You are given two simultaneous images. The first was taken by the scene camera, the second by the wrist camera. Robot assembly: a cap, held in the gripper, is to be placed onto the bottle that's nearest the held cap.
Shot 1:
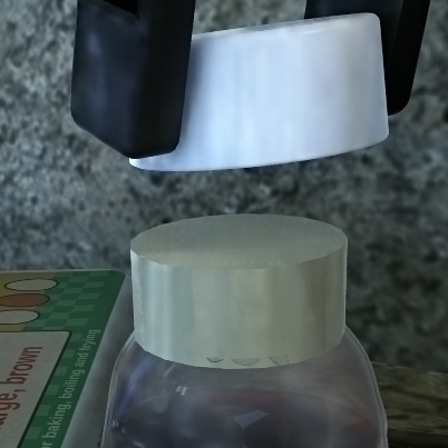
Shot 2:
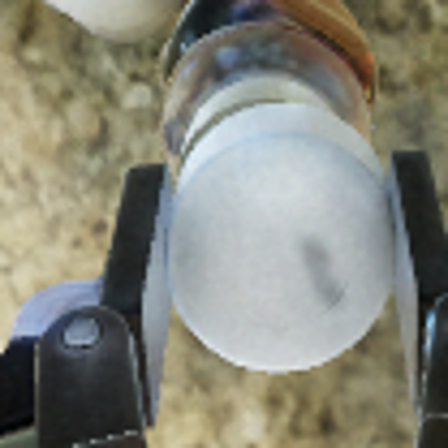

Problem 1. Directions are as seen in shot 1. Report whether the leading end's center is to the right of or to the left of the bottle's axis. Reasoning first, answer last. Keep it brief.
Leading end at (254, 148), bottle at (235, 239)
Gap along the axis ≈ 14.6 mm
Pushed straight on, it lands at (255, 234)
Its miss has a component of 20.1 px right
Scale that way ≈ 6.11 px/mm
Offset = 20.1 / 6.11 = 3.3 mm
=> Right
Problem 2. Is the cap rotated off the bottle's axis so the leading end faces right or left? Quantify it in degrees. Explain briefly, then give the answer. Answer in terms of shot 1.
Leading end at (254, 148)
10 mm back along its center line: (251, 86)
If it were straight, that would be at (254, 86)
The difference has a component of 3.6 px left
At about 6.42 px/mm, that's 3.6 / 6.42 = 0.6 mm
Its tail end leans asin(0.6 / 10) = 3° that way, so its leading end points right
=> 3° right
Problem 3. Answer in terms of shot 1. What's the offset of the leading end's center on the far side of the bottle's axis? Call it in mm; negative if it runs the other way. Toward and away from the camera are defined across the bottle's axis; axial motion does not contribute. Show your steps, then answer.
Shot 1: leading end at (254, 148), bottle at (235, 239)
Shot 2: leading end at (282, 214), bottle at (262, 186)
Let g be the gap along the axis, d the offset away from shot 1's camera, and s the offset to the right in shot 1
s ≈ 3.3 mm
In shot 1 it looks 14.7 mm out along the axis: 0.96 g + 0.26 d = 14.7
In shot 2 it looks 4.7 mm out along the axis: 0.35 g - 0.8 d + 0.49 s = 4.7
Solving: g = 14.6 mm, d = 2.5 mm
=> 2.5
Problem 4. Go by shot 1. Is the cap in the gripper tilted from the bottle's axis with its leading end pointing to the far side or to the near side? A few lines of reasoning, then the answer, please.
If it were straight, the cap would be seen about 79° from end-on
It's seen about 83° from end-on
Its tail end leans 83 - 79 = 4° to the far side, so its leading end points to the near side
=> Near side
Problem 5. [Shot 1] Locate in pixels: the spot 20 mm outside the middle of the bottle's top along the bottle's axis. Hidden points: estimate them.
(233, 119)
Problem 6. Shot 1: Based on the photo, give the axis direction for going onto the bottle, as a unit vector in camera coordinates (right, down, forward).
[0.09, 0.93, 0.35]
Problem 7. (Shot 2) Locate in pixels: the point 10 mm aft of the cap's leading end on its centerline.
(281, 233)
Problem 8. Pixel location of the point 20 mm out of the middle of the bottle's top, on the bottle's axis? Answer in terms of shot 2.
(259, 227)
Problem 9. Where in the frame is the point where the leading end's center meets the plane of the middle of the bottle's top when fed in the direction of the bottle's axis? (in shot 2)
(282, 185)
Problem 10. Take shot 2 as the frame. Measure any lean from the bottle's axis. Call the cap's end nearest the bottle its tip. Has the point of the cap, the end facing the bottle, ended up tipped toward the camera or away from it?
Away from it
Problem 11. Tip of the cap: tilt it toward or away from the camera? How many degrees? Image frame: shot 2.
Toward, 4°
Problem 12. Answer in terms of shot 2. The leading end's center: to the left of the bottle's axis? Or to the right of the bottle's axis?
Right
